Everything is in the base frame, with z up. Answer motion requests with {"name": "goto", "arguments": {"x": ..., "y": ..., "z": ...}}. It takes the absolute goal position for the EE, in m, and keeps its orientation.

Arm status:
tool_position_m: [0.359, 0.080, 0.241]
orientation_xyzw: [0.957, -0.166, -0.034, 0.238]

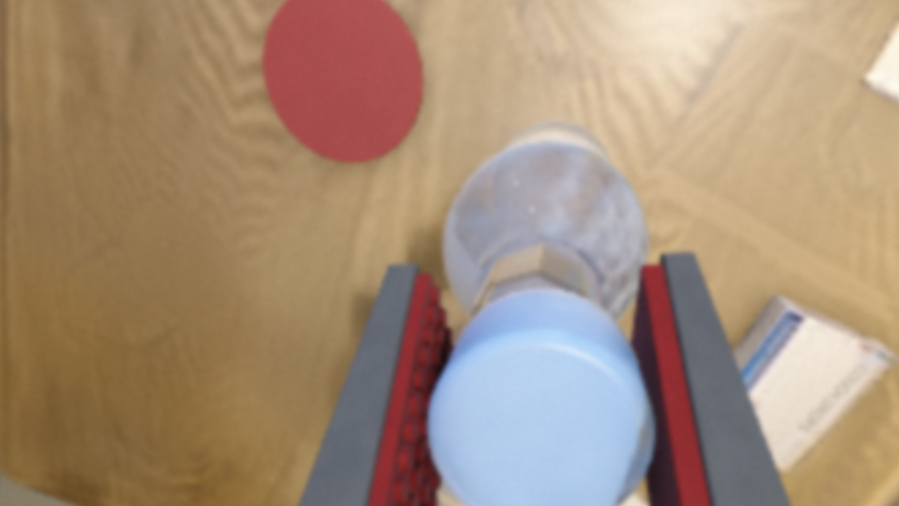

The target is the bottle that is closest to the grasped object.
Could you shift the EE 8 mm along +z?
{"name": "goto", "arguments": {"x": 0.359, "y": 0.080, "z": 0.249}}
